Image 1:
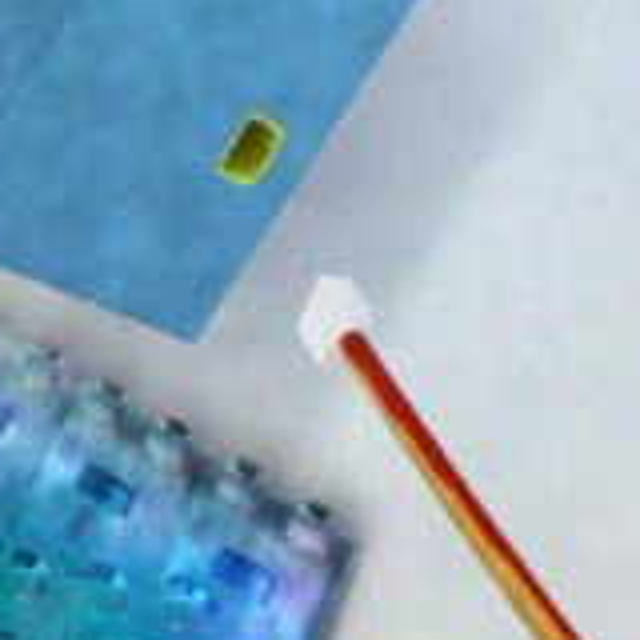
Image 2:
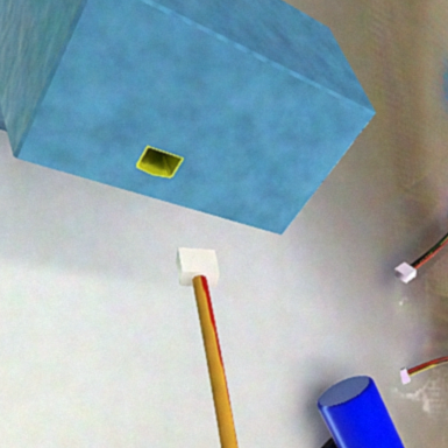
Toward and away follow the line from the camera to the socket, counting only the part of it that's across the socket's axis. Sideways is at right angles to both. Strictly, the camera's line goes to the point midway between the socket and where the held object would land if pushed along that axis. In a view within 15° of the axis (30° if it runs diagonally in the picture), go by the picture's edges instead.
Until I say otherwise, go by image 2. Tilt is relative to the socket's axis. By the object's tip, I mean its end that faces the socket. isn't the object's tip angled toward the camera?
no
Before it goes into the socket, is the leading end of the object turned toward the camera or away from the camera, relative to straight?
away
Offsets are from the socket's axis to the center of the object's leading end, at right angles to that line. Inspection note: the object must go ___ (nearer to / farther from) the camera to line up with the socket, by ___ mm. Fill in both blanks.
Farther from, 6.3 mm
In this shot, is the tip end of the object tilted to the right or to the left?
It's tilted to the right.
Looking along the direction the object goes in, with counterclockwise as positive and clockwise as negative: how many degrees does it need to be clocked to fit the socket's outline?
-20°
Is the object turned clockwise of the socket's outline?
No.
